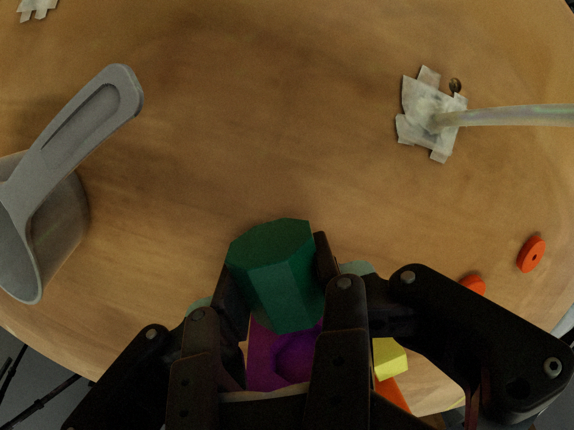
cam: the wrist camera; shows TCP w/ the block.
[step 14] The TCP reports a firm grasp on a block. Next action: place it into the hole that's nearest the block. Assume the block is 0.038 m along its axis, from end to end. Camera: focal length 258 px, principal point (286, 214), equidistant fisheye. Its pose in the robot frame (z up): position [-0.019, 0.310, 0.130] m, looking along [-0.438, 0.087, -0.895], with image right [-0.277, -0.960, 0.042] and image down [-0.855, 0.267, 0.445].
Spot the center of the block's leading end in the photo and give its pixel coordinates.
(293, 303)
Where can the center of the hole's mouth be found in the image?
(303, 351)
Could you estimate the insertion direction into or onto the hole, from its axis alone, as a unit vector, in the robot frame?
[-1.00, 0.00, 0.00]
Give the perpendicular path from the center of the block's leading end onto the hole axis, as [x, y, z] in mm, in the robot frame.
[0.0, 2.8, 9.7]
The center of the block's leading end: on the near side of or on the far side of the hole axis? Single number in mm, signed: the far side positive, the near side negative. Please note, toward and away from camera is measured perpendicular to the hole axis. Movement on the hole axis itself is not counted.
8.8
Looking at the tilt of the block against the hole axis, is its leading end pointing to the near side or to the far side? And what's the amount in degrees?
3 deg to the near side
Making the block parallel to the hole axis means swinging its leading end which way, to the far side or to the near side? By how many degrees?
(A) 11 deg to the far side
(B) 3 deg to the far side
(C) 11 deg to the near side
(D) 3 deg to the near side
B
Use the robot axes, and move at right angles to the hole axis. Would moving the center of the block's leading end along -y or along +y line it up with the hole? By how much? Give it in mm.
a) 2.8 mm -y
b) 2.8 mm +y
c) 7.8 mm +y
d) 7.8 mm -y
b
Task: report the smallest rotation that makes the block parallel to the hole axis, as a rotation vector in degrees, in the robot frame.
[0, -3, -1]
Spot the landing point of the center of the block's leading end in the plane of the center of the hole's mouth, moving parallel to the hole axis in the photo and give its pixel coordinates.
(307, 336)
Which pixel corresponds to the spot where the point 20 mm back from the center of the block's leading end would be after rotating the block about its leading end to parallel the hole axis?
(281, 274)
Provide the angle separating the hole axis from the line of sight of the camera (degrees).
34
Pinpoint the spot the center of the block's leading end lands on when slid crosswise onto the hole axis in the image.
(289, 319)
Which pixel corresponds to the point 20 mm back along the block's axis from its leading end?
(281, 273)
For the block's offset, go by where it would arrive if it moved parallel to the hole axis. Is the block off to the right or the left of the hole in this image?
The right
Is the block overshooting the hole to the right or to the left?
right
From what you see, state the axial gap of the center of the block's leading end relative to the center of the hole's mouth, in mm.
29.3
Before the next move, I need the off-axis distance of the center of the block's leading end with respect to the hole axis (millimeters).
10.1
